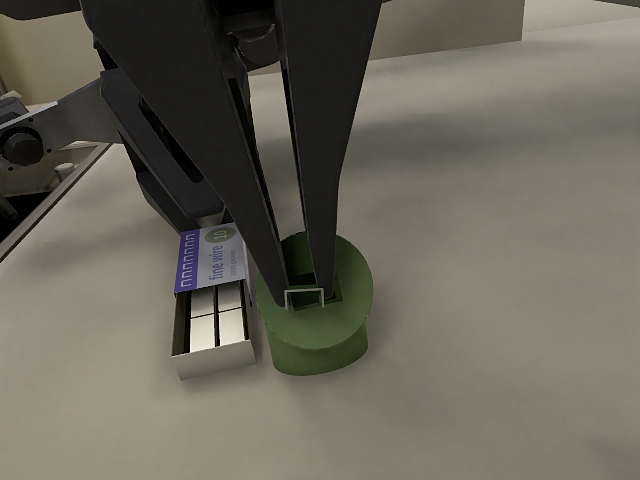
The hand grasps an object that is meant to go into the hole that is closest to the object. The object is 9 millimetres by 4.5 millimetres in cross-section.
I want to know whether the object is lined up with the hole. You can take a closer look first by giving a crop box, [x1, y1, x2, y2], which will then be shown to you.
[240, 220, 390, 370]
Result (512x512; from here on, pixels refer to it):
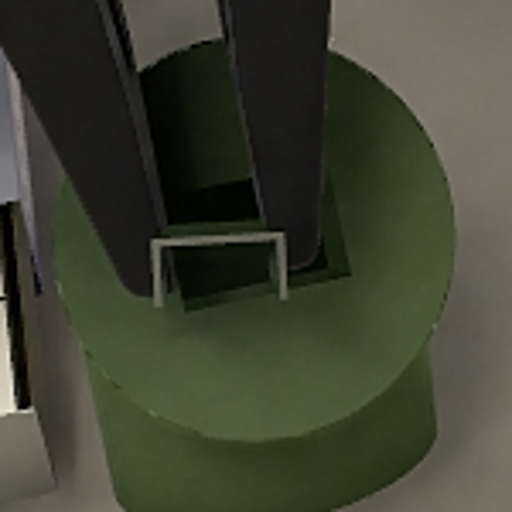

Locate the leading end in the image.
(219, 249)

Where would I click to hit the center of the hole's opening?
(256, 236)

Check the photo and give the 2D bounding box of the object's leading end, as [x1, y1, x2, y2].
[163, 219, 275, 280]

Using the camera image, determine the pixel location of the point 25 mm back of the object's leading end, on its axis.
(219, 269)

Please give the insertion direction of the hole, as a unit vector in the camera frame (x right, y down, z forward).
[-0.09, 0.08, 0.99]

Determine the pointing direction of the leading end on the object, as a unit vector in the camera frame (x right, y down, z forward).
[-0.03, 0.06, 1.00]

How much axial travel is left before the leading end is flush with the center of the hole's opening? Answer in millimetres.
Hard to tell when looking along the axis: roughly 0 to 9 mm. A look from the side would help.

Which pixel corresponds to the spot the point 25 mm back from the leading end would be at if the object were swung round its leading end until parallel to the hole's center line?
(242, 261)

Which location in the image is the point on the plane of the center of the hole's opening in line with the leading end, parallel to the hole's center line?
(218, 249)

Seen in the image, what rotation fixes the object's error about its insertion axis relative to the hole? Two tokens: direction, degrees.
anticlockwise 9

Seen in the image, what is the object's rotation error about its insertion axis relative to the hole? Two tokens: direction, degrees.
clockwise 9

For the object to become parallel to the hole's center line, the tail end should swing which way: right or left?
right

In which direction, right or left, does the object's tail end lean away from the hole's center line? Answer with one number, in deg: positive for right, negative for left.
-4

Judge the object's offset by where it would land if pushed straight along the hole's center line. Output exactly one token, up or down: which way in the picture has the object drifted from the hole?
down

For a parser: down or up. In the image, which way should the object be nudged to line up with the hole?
up

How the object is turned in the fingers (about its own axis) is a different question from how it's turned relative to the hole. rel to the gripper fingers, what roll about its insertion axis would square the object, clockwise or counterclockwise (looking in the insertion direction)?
counterclockwise
